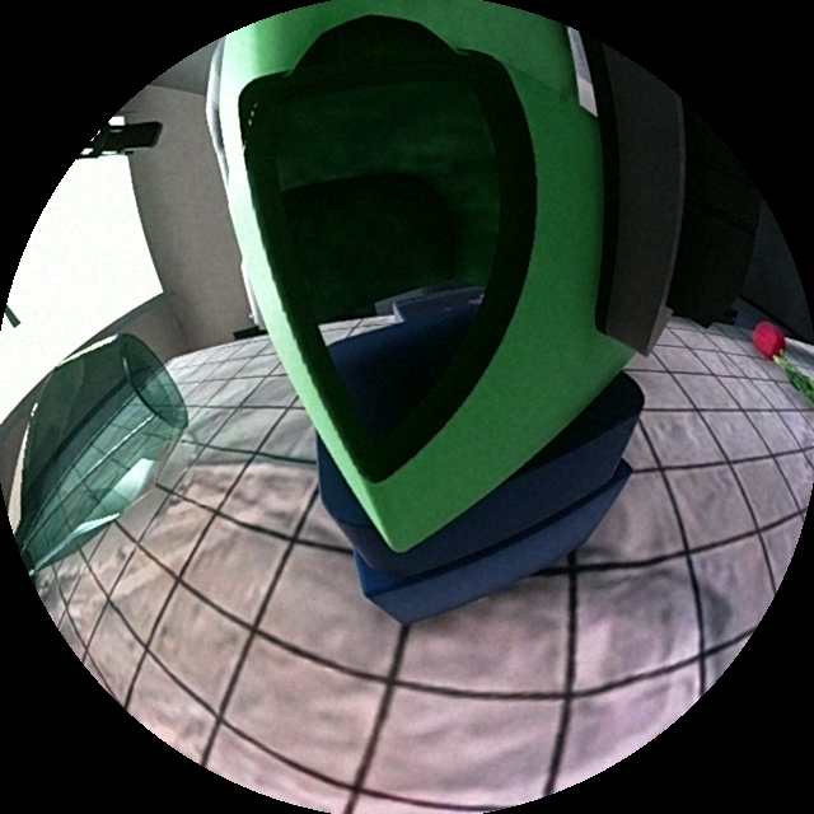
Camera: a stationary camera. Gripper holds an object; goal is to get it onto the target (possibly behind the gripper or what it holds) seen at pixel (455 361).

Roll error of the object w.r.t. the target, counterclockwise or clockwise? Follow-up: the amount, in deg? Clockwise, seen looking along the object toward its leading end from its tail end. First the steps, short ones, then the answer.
Across its leading end, its midline runs from [302, 402] to [531, 303]
Matched to the target, that would run from [296, 376] to [556, 316]
So it's rolled about 17° counterclockwise
Answer: 17° counterclockwise

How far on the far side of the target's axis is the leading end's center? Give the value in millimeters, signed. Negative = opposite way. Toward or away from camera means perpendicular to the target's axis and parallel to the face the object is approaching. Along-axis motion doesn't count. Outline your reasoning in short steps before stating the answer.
Leading end at [444, 337], target at [455, 361]
Gap along the axis ≈ 4.0 mm
Pushed straight on, it lands at [446, 354]
Its miss has a component of 7.7 px to the far side
Scale that way ≈ 2.3 px/mm
Offset = 7.7 / 2.3 = 3.3 mm
Answer: +3.3

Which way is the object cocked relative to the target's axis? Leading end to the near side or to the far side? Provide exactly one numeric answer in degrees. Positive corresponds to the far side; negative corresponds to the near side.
+4

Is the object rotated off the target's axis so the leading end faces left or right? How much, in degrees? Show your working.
Leading end at [444, 337]
30 mm back along its center line: [435, 188]
If it were straight, that would be at [423, 189]
The difference has a component of 12.1 px right
At about 5.85 px/mm, that's 12.1 / 5.85 = 2.1 mm
Its tail end leans asin(2.1 / 30) = 4° that way, so its leading end points left
Answer: 4° left
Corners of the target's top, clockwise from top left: [312, 347], [499, 298], [662, 398], [321, 545]
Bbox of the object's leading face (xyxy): [271, 276, 636, 557]
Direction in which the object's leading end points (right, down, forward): [0.10, 0.73, 0.67]
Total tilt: 6°
